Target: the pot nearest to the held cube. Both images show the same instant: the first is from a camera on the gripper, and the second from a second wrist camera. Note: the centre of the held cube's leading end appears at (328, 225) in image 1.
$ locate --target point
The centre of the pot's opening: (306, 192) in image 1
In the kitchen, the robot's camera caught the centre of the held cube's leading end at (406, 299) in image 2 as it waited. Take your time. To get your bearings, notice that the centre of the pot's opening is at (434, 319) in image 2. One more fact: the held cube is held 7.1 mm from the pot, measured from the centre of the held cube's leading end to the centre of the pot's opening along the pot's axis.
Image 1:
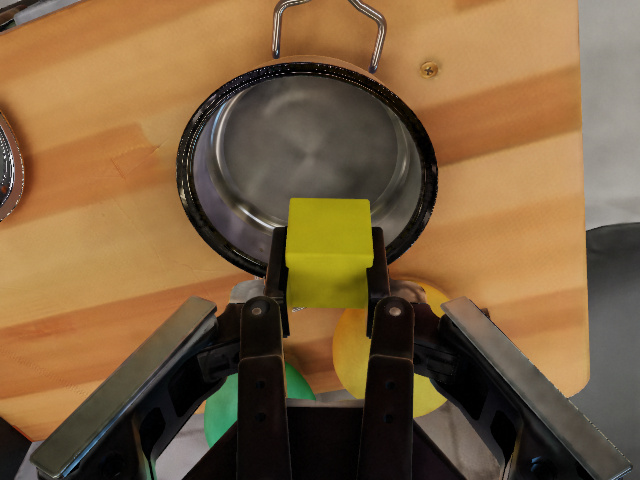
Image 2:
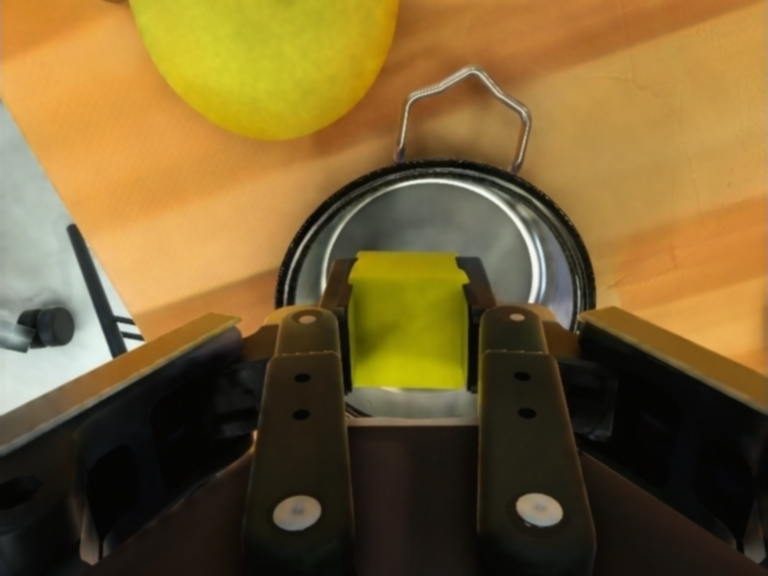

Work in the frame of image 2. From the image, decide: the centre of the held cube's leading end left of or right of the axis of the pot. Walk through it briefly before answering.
Leading end at (406, 299), pot at (434, 319)
Gap along the axis ≈ 7.1 mm
Pushed straight in, it lands at (406, 289)
Its miss has a component of 25.0 px left
Scale that way ≈ 3.23 px/mm
Offset = 25.0 / 3.23 = 7.7 mm
So: left

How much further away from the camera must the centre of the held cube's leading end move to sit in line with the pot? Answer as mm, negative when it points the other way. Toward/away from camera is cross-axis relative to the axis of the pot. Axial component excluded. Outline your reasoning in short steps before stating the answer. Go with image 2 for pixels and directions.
Image 2: leading end at (406, 299), pot at (434, 319)
Image 1: leading end at (328, 225), pot at (306, 192)
Let g be the gap along the axis, d the offset away from image 2's camera, and s the offset to the right in image 2
s ≈ -7.7 mm
In image 2 it looks -7.2 mm out along the axis: 0.46 g + 0.89 d + 0.04 s = -7.2
In image 1 it looks 11.7 mm out along the axis: 0.55 g - 0.81 d + 0.19 s = 11.7
Solving: g = 7.1 mm, d = -11.4 mm
So: 11.4

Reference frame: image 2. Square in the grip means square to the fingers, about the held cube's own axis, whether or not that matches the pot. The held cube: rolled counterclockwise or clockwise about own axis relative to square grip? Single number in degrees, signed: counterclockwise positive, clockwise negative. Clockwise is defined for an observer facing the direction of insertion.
-2

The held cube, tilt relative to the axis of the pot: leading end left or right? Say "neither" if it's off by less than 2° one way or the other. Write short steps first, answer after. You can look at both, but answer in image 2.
Leading end at (406, 299)
20 mm back along its center line: (407, 322)
If it were straight, that would be at (408, 331)
The difference has a component of 0.4 px left
At about 3.82 px/mm, that's 0.4 / 3.82 = 0.1 mm
Its tail end leans asin(0.1 / 20) = 0° that way
So: neither

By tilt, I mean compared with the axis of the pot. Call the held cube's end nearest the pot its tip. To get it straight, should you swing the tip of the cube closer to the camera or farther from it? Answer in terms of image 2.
closer

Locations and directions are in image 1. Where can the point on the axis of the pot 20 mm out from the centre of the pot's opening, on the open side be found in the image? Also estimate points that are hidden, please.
(302, 223)

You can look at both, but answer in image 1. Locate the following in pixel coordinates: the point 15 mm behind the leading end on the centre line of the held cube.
(328, 254)

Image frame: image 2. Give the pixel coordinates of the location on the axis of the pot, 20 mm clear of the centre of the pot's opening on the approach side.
(439, 352)

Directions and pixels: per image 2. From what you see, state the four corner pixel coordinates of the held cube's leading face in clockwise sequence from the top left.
(357, 250), (458, 252), (453, 346), (357, 344)

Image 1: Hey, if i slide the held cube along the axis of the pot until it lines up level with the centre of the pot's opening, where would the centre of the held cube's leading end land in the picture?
(329, 214)
